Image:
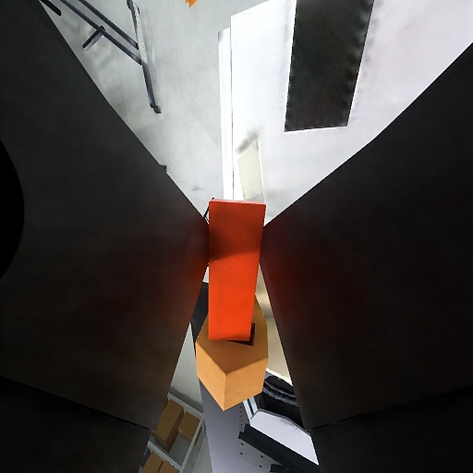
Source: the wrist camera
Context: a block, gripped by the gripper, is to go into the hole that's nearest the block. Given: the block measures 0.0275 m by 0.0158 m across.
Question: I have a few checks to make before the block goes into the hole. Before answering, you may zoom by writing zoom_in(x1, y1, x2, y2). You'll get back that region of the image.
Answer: zoom_in(150, 170, 340, 360)
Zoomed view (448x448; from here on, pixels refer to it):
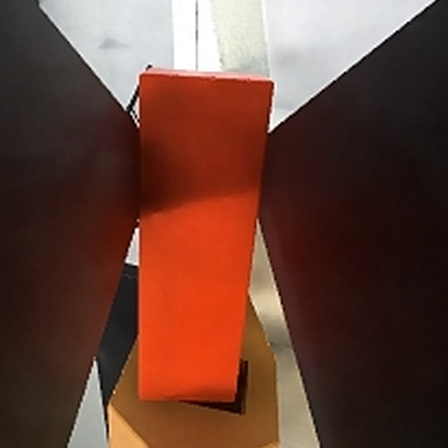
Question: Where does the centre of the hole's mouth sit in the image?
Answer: [199, 376]
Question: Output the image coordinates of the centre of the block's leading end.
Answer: [187, 376]
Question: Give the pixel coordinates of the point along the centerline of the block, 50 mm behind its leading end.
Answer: [196, 233]
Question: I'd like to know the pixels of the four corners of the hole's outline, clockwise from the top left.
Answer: [161, 344], [248, 360], [245, 415], [144, 394]
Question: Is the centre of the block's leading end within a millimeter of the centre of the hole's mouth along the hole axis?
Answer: yes
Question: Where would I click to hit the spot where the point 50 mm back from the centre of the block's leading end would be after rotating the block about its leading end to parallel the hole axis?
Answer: [196, 234]
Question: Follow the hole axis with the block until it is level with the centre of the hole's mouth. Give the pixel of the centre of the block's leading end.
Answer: [187, 377]
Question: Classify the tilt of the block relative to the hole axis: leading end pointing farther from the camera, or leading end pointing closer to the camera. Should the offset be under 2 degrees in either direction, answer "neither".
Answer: neither
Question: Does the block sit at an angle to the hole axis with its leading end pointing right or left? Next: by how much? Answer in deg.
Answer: 0.0 degrees
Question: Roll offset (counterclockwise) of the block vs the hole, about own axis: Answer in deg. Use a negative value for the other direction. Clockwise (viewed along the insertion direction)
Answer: 10.7
